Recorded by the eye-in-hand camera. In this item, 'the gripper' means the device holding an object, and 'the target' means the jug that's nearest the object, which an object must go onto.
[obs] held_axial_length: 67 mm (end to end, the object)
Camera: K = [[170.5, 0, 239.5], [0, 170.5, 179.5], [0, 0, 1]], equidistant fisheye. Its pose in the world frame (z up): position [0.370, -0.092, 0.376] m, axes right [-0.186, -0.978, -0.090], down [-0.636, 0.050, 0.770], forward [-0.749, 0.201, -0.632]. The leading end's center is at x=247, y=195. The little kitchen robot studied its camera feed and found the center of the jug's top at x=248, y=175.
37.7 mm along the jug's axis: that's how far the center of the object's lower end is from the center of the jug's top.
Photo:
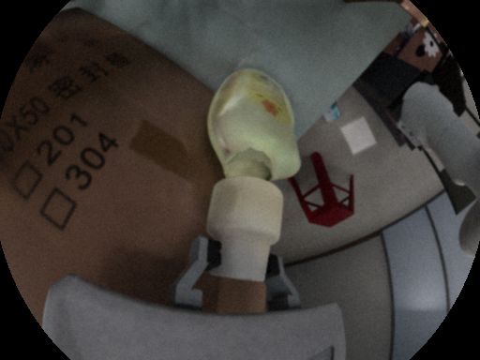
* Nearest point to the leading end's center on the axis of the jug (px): x=246, y=206
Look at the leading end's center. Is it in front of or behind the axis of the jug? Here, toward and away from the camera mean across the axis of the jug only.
In front
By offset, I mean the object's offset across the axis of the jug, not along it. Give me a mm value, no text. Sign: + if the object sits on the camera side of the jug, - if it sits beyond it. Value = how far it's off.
19
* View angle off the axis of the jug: 49.0°
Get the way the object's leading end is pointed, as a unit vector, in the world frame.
[0.09, -0.07, -0.99]
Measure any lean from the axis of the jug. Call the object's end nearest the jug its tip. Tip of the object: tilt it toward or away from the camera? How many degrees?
Away, 5.9°
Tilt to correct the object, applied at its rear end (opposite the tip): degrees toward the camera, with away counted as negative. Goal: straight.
5.9°
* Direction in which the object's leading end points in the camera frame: [0.14, -0.83, 0.55]
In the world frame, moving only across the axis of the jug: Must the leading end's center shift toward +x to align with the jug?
No
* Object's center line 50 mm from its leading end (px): x=239, y=255
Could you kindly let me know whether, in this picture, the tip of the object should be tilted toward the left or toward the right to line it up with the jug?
The tip should be tilted toward the left.
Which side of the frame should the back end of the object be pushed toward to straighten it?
Right
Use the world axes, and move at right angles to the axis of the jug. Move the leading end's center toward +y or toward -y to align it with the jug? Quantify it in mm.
+y, 4 mm
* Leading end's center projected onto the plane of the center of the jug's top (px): x=250, y=163
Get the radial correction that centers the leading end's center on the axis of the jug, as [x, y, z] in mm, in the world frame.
[-18.3, 4.3, 0.0]
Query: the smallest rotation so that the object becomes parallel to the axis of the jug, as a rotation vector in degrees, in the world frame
[4, 5, 0]
